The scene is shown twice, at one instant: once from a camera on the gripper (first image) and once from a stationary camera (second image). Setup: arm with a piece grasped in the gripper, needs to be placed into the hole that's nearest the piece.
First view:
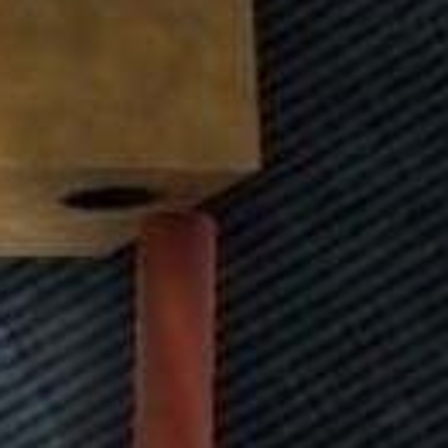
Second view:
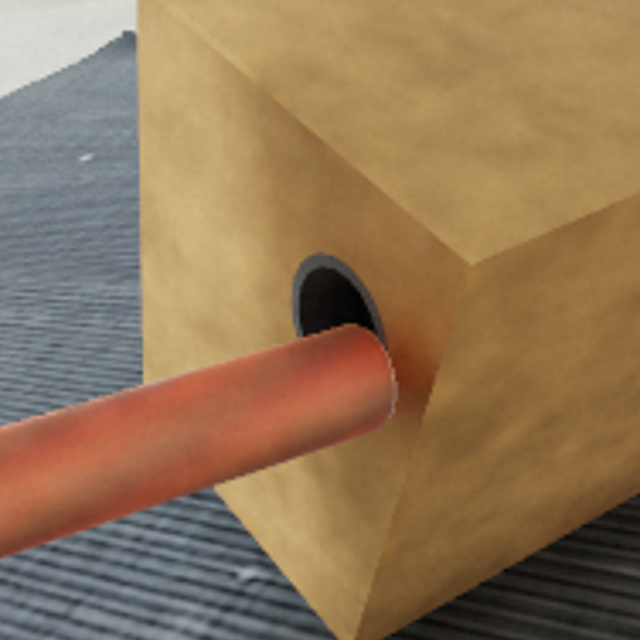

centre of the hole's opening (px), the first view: (112, 199)
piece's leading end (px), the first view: (176, 220)
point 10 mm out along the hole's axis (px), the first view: (116, 289)
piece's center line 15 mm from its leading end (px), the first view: (174, 355)
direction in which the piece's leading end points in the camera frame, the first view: [0.03, -0.99, 0.10]
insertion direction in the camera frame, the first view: [-0.05, -1.00, 0.03]
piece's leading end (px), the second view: (365, 377)
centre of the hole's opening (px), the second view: (337, 332)
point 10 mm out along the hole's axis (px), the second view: (235, 376)
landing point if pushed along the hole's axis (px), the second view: (393, 364)
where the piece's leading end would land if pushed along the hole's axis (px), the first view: (175, 196)

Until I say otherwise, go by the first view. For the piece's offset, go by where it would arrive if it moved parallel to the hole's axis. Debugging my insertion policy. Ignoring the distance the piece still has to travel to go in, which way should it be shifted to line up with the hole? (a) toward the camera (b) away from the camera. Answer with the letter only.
a

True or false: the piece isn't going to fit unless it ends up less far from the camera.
True

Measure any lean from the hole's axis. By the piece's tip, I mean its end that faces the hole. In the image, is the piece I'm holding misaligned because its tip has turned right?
Yes

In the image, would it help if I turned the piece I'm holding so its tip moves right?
No

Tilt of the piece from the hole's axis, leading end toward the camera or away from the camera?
away

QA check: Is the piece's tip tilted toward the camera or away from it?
The tip is tilted 5° away from the camera.

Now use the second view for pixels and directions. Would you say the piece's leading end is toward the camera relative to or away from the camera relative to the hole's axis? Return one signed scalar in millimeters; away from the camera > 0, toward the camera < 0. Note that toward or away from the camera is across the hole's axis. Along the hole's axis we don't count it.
-6

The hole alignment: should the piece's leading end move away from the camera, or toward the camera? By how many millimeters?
away, 6 mm
